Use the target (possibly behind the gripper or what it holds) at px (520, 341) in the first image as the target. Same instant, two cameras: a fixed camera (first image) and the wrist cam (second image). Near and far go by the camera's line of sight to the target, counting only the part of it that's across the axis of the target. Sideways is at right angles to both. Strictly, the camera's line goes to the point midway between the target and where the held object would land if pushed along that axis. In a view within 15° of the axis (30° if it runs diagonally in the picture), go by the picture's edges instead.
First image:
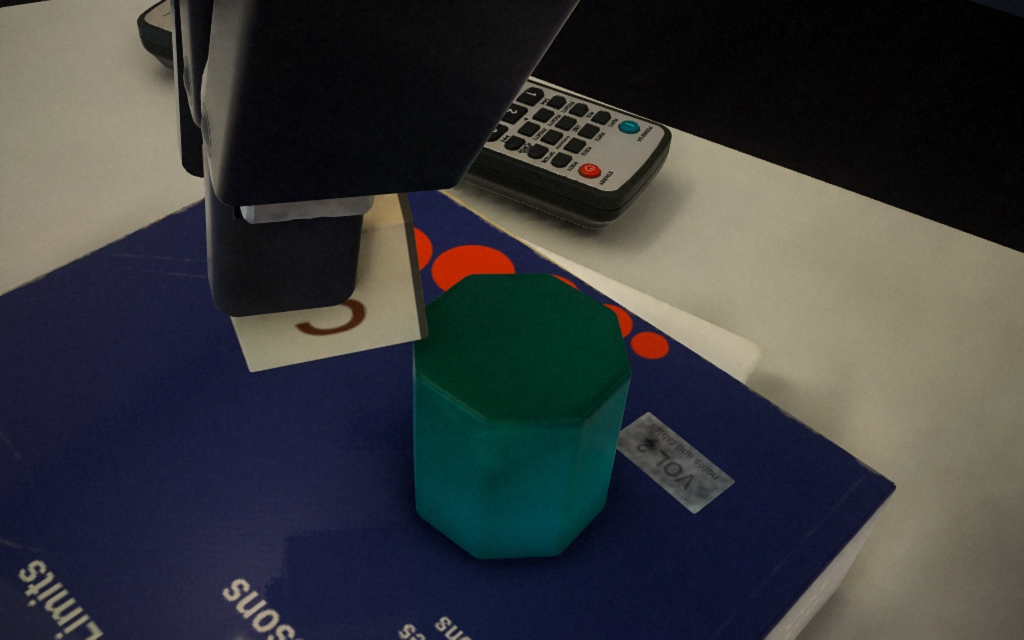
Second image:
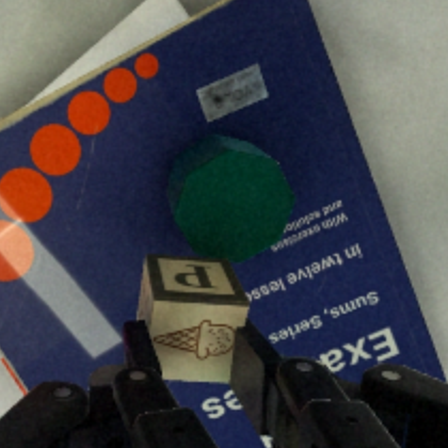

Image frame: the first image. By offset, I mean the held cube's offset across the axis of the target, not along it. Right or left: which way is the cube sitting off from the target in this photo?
left

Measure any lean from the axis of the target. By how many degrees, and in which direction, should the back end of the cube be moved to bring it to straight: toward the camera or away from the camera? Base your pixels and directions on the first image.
6°, away from the camera

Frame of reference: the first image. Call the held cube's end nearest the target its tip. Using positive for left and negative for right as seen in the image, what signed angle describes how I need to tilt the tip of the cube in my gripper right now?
5°

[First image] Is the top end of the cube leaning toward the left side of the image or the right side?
Left side

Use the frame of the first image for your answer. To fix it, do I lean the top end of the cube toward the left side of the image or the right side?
Right side

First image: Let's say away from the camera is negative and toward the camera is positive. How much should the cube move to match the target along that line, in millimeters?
+8.5 mm
